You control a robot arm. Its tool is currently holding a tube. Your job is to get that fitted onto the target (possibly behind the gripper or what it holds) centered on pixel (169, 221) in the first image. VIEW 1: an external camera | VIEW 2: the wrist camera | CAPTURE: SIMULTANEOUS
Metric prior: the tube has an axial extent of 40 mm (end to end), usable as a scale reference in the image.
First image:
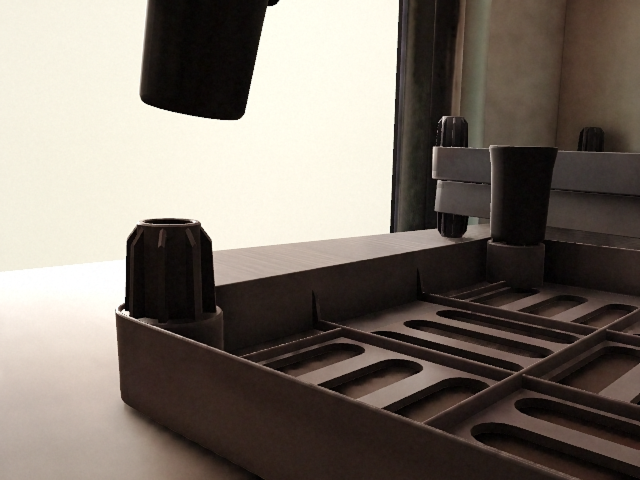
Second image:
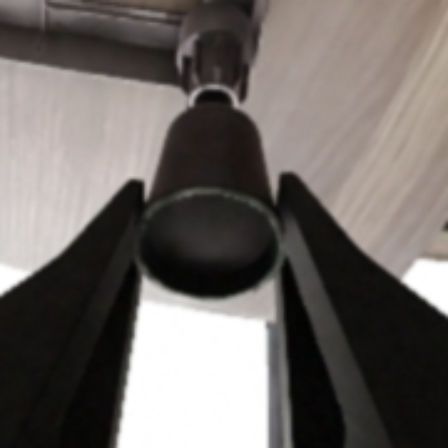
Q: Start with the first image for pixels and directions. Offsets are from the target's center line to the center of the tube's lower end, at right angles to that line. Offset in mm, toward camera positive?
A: 6.1 mm
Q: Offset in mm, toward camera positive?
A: 6.1 mm
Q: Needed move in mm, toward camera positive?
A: -6.1 mm
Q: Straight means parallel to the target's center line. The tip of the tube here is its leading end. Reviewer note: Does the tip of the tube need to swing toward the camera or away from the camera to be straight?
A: The tip needs to swing 9° toward the camera.
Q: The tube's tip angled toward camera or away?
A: away
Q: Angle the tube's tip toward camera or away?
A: toward
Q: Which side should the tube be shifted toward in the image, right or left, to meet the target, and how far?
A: Left, 5.0 mm
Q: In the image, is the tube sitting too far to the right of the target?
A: Yes
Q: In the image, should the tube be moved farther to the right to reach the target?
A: No
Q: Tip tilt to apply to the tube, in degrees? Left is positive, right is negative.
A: -8°
